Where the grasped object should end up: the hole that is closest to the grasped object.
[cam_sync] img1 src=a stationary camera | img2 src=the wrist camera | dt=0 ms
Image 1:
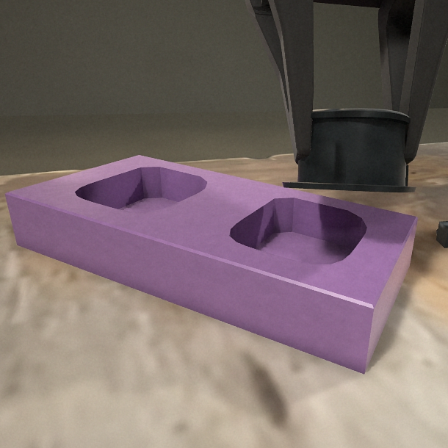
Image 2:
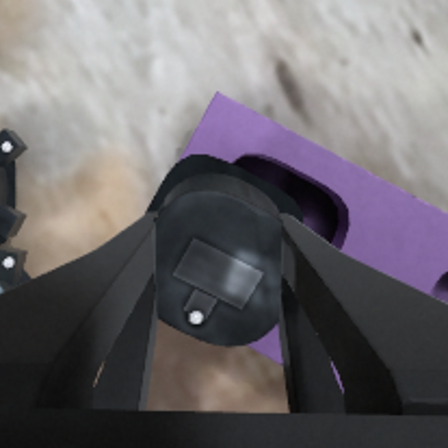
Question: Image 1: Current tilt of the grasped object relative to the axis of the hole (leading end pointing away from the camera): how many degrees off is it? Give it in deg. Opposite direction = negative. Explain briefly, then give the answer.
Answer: If it were straight, the grasped object would be seen about 70° from end-on
It's seen about 89° from end-on
Its tail end leans 89 - 70 = 19° farther from the camera, so its leading end points closer to the camera
Answer: -19
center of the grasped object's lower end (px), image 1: (352, 189)
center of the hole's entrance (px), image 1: (303, 226)
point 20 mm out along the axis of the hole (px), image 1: (307, 164)
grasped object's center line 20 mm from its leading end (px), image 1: (355, 122)
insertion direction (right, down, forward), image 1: [-0.07, 0.93, 0.36]
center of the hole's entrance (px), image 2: (268, 236)
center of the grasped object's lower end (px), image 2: (214, 237)
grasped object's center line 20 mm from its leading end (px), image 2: (214, 277)
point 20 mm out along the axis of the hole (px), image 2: (275, 243)
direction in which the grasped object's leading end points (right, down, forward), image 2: [0.03, -0.21, 0.98]
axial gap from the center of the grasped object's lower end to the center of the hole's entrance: 12.9 mm
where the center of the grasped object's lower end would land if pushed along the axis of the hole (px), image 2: (215, 233)
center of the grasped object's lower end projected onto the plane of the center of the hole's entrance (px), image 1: (348, 228)

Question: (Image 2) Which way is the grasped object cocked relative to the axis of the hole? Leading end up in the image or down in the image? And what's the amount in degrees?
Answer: up, 20°

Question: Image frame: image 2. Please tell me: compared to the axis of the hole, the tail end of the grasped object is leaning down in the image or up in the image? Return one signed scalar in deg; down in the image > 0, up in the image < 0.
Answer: 20
